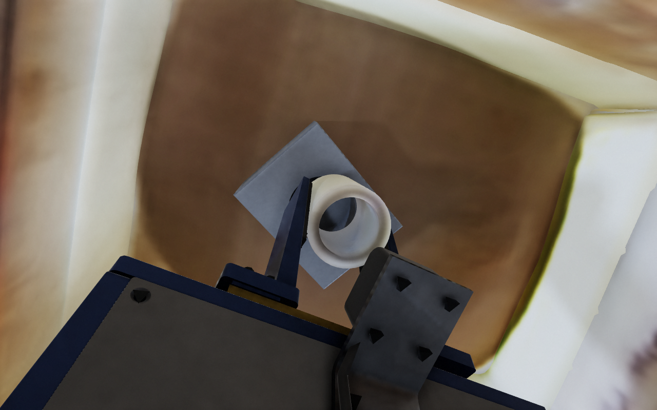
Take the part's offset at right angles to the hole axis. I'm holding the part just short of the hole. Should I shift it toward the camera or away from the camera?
I should shift it away from the camera.
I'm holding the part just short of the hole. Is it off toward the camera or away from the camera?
It's off toward the camera.
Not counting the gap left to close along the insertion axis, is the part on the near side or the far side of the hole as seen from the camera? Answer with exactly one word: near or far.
near
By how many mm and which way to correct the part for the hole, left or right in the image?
7 mm left
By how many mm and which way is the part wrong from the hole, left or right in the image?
7 mm right
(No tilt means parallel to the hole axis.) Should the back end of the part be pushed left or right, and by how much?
Left, 5.8°
